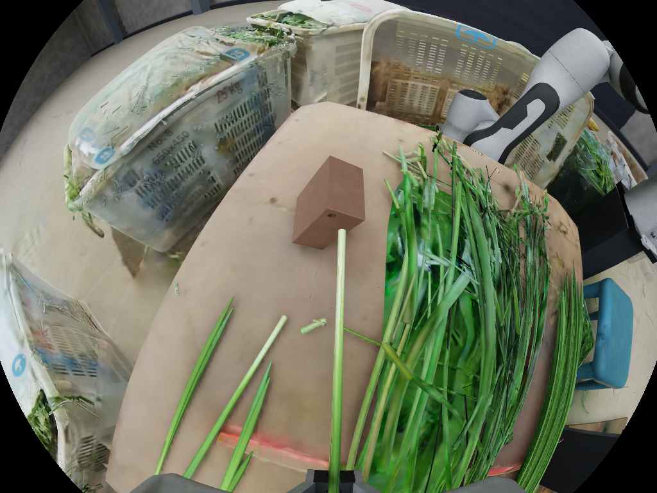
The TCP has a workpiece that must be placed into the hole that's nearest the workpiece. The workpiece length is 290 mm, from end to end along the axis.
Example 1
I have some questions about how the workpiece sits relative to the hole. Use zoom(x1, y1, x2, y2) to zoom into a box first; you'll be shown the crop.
zoom(290, 190, 390, 290)
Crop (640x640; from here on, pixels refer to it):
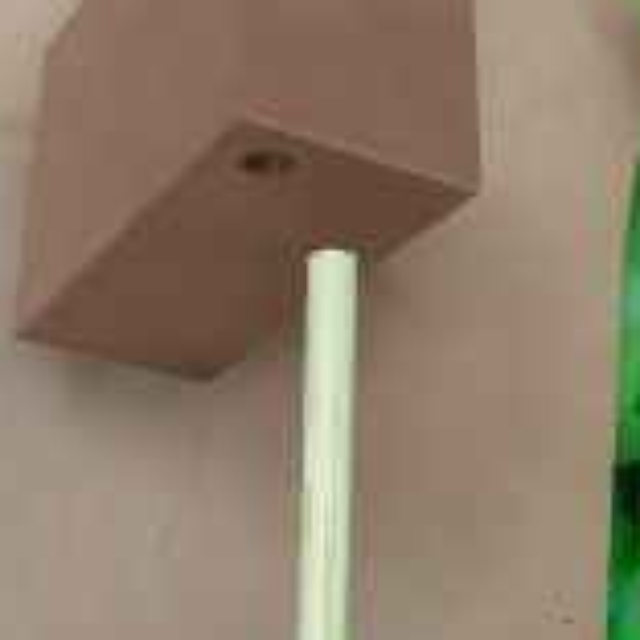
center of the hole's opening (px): (267, 163)
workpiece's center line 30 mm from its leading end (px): (326, 541)
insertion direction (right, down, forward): [0.04, -0.92, 0.39]
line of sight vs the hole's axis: 60°
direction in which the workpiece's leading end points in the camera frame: [0.03, -0.96, 0.27]
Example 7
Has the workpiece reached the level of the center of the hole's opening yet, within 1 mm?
no
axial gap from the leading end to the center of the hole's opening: 10.0 mm
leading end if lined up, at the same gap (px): (264, 248)
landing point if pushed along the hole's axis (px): (333, 163)
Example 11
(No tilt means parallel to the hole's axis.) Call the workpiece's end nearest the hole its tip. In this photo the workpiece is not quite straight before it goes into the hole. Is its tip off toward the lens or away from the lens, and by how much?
Toward the lens, 7°
